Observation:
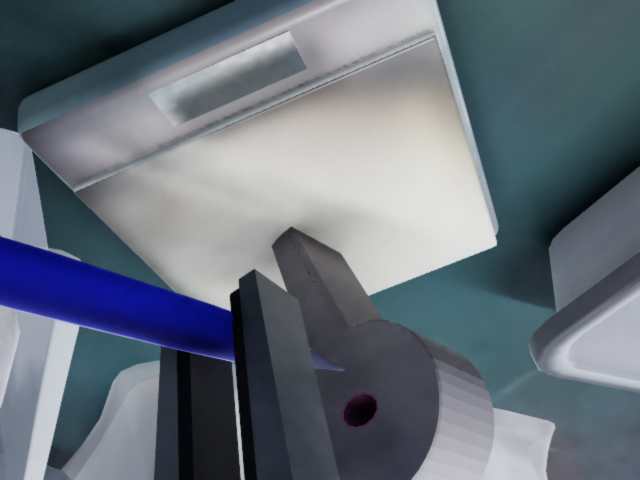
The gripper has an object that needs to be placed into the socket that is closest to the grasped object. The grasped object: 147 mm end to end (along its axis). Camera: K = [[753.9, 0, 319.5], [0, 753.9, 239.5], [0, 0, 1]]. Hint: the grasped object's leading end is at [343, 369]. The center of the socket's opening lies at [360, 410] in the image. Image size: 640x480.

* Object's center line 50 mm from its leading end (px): [205, 330]
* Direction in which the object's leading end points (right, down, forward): [0.54, 0.28, 0.79]
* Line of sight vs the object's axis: 32°
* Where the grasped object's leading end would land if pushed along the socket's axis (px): [374, 381]
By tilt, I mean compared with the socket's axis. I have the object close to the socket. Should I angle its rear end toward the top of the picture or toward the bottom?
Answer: Top
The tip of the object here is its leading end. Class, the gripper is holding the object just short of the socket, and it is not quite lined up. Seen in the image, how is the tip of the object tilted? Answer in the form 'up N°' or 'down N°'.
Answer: up 3°
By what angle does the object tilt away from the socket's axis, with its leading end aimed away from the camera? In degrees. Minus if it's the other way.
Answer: 10
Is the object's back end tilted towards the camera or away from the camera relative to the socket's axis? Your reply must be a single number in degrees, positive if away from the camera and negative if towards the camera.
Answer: -10
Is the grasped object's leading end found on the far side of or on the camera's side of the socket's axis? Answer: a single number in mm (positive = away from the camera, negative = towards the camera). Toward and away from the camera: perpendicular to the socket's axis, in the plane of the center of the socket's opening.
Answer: -1.5
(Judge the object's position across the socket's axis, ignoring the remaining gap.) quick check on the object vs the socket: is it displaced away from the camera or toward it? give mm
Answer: toward the camera, 1.5 mm
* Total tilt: 10°
